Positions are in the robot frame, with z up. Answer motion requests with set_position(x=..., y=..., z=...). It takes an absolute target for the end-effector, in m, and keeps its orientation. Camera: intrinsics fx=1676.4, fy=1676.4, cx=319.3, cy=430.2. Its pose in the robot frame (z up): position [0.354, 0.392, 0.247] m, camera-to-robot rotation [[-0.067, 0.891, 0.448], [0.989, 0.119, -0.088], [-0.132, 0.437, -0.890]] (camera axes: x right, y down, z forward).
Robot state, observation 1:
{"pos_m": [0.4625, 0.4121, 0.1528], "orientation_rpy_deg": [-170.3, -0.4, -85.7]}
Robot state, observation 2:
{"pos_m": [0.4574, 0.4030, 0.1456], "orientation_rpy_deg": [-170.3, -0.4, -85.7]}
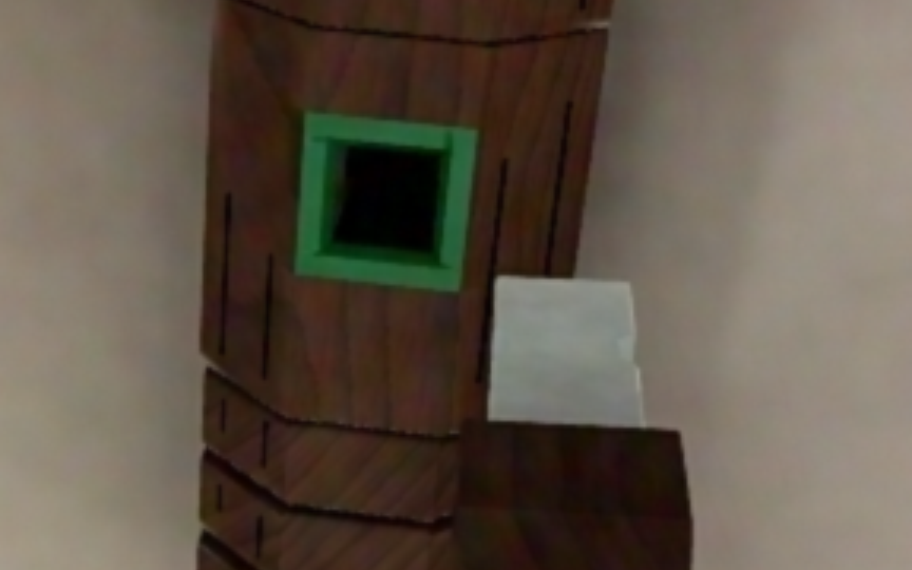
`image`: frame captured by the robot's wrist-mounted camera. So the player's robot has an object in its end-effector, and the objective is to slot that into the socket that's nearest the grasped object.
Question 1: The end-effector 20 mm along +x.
set_position(x=0.4774, y=0.4030, z=0.1456)
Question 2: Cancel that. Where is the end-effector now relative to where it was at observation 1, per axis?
[-0.0051, -0.0091, -0.0072]
